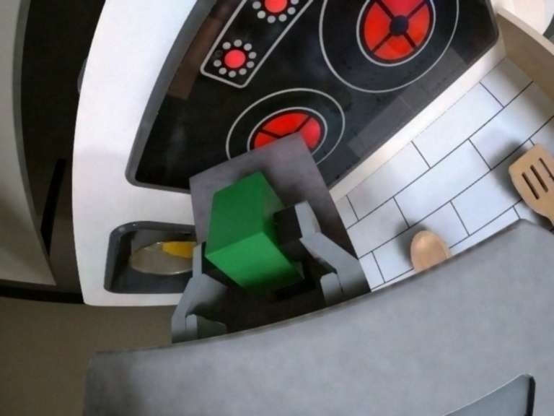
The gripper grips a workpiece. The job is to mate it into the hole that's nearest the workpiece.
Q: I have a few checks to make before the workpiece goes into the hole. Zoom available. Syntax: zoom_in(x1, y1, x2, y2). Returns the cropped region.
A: zoom_in(180, 150, 360, 330)
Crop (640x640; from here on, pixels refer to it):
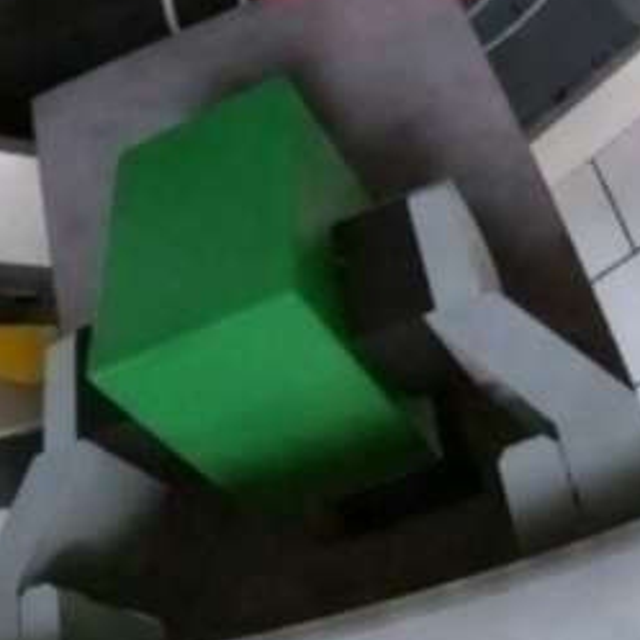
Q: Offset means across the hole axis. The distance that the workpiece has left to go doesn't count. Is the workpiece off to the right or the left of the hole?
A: It's off to the right.
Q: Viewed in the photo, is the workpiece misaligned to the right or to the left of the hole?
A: Right
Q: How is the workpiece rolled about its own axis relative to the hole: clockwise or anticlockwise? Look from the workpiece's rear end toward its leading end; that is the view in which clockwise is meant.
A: Clockwise
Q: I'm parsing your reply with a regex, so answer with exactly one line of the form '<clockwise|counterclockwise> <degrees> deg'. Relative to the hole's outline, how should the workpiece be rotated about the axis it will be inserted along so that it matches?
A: counterclockwise 4 deg
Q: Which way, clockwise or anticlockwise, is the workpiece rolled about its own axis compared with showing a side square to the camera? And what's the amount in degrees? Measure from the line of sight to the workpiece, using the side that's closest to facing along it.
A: Clockwise, 28°
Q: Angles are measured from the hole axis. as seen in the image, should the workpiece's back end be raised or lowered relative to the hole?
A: it should be lowered.
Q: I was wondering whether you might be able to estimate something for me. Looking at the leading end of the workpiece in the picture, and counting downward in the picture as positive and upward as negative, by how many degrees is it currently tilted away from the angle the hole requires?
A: +18°
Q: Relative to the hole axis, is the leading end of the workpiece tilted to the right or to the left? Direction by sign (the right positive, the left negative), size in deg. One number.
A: +13
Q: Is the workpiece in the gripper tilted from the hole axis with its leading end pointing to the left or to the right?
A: Right
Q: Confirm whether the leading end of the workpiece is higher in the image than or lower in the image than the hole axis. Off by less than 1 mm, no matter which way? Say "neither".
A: neither
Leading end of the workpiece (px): (339, 379)
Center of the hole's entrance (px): (363, 405)
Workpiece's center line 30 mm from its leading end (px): (221, 247)
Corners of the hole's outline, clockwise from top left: (255, 325), (406, 268), (484, 492), (317, 548)
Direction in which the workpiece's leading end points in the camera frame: [0.46, 0.64, 0.62]
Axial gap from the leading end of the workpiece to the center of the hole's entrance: 17.3 mm
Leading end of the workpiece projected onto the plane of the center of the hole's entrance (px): (368, 406)
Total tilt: 23°
